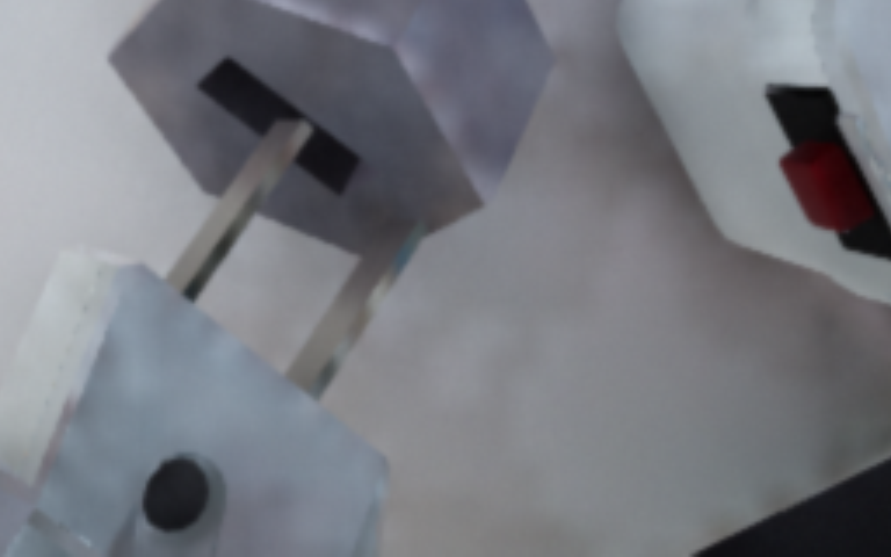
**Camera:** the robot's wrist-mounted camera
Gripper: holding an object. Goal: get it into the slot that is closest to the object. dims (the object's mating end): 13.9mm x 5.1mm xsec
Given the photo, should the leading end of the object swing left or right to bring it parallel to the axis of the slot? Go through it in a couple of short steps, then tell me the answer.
Leading end at (352, 173)
30 mm back along its center line: (126, 509)
If it were straight, that would be at (169, 516)
The difference has a component of 38.4 px left
At about 14.7 px/mm, that's 38.4 / 14.7 = 2.6 mm
Its back end leans asin(2.6 / 30) = 5° that way, so its leading end points right
=> left
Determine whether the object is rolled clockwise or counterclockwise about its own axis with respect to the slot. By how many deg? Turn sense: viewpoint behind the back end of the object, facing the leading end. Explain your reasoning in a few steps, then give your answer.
Across its leading end, its midline runs from (289, 118) to (414, 226)
Matched to the slot, that would run from (283, 119) to (421, 227)
So it's rolled about 10° clockwise
=> clockwise, 10 degrees
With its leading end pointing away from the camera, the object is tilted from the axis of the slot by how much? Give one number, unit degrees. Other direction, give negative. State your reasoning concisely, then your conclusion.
If it were straight, the object would be seen about 58° from end-on
It's seen about 75° from end-on
Its back end leans 75 - 58 = 17° away from the camera, so its leading end points towards the camera
=> -17
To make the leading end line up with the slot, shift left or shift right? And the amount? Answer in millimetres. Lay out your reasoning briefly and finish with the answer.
Leading end at (352, 173), slot at (286, 128)
Gap along the axis ≈ 1.5 mm
Pushed straight in, it lands at (360, 159)
Its miss has a component of 79.4 px right
Scale that way ≈ 12.65 px/mm
Offset = 79.4 / 12.65 = 6.3 mm
=> left, 6.3 mm
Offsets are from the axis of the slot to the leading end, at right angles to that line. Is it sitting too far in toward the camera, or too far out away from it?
Too far in toward the camera
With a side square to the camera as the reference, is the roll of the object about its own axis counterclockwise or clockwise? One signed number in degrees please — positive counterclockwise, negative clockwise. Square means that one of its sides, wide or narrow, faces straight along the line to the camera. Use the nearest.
-24
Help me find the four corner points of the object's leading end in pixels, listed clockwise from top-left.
(275, 118), (303, 118), (430, 229), (398, 224)
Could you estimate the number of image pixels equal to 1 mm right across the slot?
12.5
